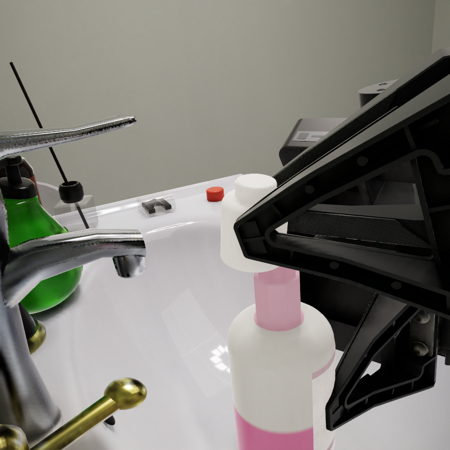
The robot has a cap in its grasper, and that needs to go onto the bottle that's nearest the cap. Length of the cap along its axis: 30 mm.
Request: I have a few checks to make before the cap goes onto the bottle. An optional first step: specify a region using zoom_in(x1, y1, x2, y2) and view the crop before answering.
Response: zoom_in(160, 130, 350, 320)
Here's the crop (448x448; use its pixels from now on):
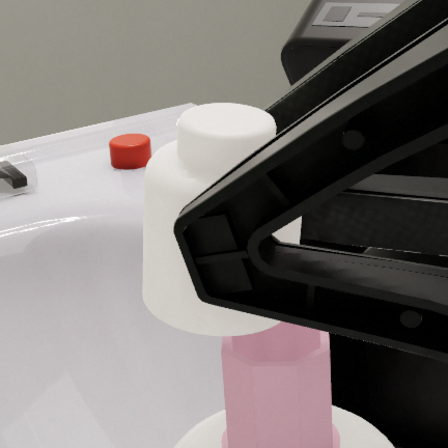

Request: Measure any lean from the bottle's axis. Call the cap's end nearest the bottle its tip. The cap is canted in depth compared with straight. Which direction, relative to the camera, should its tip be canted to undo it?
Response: Toward the camera

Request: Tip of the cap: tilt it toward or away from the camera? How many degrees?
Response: Toward, 3.9°

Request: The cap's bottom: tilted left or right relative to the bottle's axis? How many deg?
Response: Left, 6.0 degrees

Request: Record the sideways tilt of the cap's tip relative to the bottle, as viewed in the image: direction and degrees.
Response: Left, 6.0°
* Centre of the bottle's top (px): (275, 339)
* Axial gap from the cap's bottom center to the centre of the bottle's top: 10.7 mm
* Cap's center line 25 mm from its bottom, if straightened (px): (207, 143)
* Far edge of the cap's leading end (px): (218, 258)

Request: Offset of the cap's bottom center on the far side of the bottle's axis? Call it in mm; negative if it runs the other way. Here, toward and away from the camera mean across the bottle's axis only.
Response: -4.2
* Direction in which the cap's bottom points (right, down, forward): [-0.02, 0.89, 0.46]
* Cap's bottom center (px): (218, 295)
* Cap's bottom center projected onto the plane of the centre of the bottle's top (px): (222, 355)
